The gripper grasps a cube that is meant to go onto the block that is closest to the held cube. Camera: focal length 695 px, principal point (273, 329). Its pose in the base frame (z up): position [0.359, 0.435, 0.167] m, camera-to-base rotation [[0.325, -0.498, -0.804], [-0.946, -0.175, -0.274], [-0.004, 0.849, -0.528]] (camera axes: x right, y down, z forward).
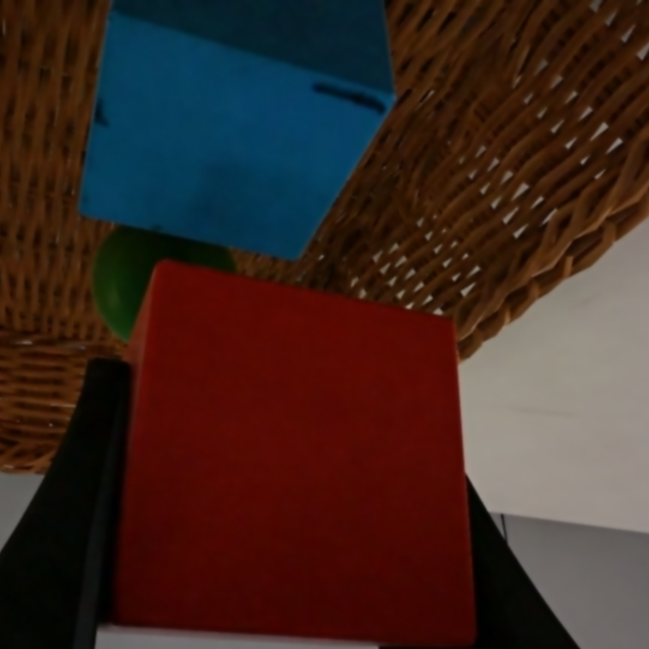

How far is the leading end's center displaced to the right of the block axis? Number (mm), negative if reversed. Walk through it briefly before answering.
Leading end at (267, 345), block at (221, 164)
Gap along the axis ≈ 32.8 mm
Pushed straight on, it lands at (269, 210)
Its miss has a component of 48.5 px to the right
Scale that way ≈ 4.99 px/mm
Offset = 48.5 / 4.99 = 9.7 mm
=> 9.7
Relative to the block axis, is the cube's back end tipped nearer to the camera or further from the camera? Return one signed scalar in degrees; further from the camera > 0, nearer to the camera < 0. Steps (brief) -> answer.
If it were straight, the cube would be seen about 60° from end-on
It's seen about 66° from end-on
Its back end leans 66 - 60 = 6° further from the camera, so its leading end points nearer to the camera
=> 6
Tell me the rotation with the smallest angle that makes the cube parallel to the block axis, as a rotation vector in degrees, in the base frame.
[0, 7, 0]
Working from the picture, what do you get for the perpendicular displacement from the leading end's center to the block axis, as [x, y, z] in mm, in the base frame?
[9.4, 12.7, 0.0]
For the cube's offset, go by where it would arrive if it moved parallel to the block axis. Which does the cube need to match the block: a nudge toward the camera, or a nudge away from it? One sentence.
It needs a nudge toward the camera.
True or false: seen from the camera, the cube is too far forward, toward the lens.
False
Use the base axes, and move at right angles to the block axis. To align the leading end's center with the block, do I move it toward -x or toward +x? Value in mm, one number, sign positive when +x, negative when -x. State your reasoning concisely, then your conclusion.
Move to the right ≈ -9.7 mm, along [0.27, -0.96, 0.00]
Move further from the camera ≈ -12.5 mm, along [-0.96, -0.27, 0.00]
x: -9.7 × 0.27 + -12.5 × -0.96 = 9.4 mm
=> 9.4
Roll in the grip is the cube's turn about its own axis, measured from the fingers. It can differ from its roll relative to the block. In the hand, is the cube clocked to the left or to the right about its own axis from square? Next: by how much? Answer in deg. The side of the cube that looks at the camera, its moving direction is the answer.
0 degrees
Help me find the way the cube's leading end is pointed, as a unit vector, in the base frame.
[0.12, 0.00, -0.99]
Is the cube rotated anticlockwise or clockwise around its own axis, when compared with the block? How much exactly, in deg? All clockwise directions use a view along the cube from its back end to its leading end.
1 degree anticlockwise
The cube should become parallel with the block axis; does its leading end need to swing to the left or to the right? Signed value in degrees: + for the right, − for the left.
-2
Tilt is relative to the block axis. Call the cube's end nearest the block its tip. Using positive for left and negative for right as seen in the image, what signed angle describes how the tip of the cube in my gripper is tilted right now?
-2°
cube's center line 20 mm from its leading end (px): (261, 452)
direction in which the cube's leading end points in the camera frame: [0.05, -0.90, 0.42]
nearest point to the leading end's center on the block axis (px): (213, 306)
